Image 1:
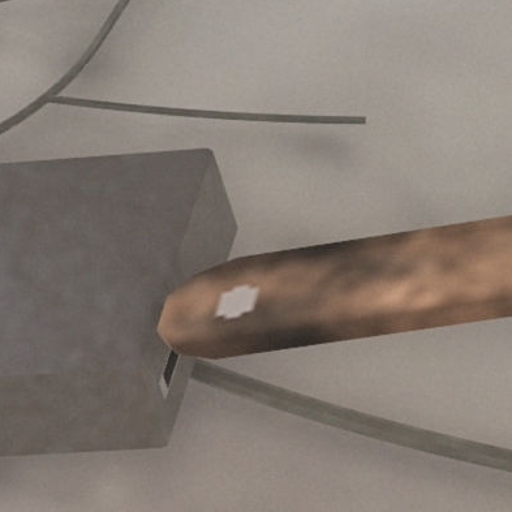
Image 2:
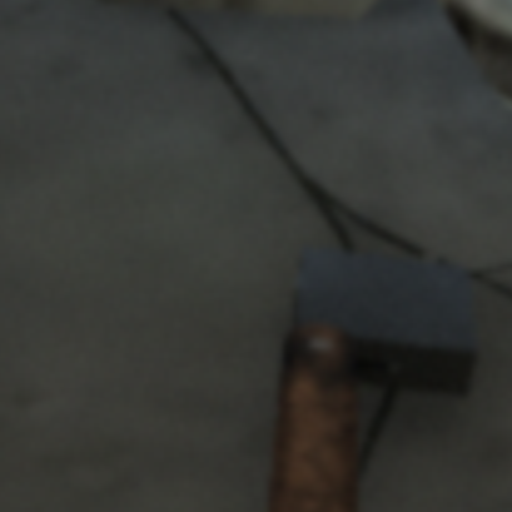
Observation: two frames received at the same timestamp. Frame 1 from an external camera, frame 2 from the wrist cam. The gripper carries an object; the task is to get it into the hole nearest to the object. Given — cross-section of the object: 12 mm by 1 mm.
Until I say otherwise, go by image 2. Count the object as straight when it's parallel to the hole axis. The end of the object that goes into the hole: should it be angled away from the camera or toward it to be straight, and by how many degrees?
Toward the camera, 6°
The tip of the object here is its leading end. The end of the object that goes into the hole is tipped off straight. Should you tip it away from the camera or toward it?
toward
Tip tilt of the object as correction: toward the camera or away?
As correction, the tip should be tilted 6° toward the camera.
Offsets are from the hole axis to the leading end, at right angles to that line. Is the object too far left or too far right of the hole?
left
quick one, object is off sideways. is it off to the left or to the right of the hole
to the left
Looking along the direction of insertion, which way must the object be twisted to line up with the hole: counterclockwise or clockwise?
clockwise
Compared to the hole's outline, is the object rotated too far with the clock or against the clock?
against
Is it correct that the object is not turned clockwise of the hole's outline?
Yes
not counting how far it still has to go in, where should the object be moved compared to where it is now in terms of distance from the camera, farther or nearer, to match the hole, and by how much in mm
farther, 8.2 mm
